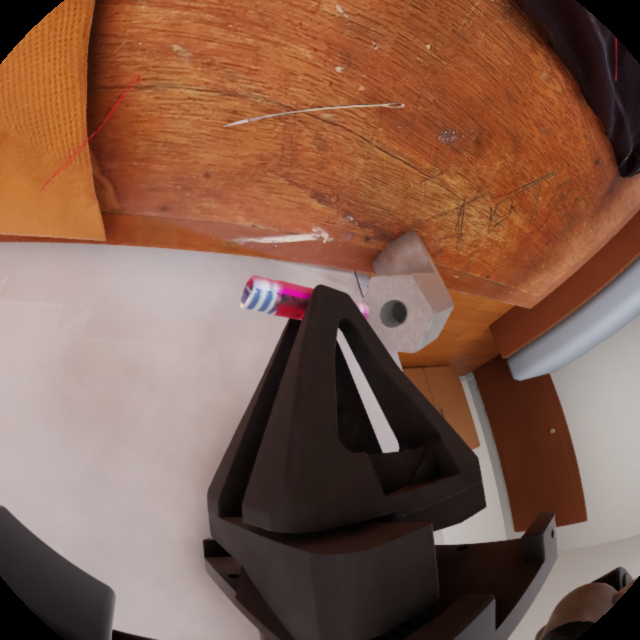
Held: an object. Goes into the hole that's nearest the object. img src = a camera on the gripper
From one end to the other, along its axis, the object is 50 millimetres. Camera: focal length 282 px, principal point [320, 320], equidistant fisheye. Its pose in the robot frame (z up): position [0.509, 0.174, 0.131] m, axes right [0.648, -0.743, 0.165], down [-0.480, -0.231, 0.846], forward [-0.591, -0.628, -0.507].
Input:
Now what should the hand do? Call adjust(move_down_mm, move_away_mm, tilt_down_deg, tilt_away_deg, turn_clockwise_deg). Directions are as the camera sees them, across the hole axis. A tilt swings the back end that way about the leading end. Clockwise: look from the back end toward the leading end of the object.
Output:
adjust(3.3, 0.2, 20, -10, 0)
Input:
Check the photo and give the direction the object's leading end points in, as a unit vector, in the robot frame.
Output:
[0.13, -0.99, -0.01]
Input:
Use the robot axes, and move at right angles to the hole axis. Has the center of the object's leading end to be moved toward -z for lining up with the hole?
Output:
no
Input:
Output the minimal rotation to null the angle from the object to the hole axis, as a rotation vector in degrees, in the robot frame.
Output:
[22, 3, -3]
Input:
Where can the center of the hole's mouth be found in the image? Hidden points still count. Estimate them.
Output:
[392, 313]
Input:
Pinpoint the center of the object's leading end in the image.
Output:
[359, 315]
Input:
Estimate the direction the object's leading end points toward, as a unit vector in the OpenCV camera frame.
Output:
[0.82, 0.16, 0.55]
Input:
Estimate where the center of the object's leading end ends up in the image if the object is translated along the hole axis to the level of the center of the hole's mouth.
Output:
[391, 307]
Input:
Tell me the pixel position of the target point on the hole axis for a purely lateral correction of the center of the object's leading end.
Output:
[361, 323]
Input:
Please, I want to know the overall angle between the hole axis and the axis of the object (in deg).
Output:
23°
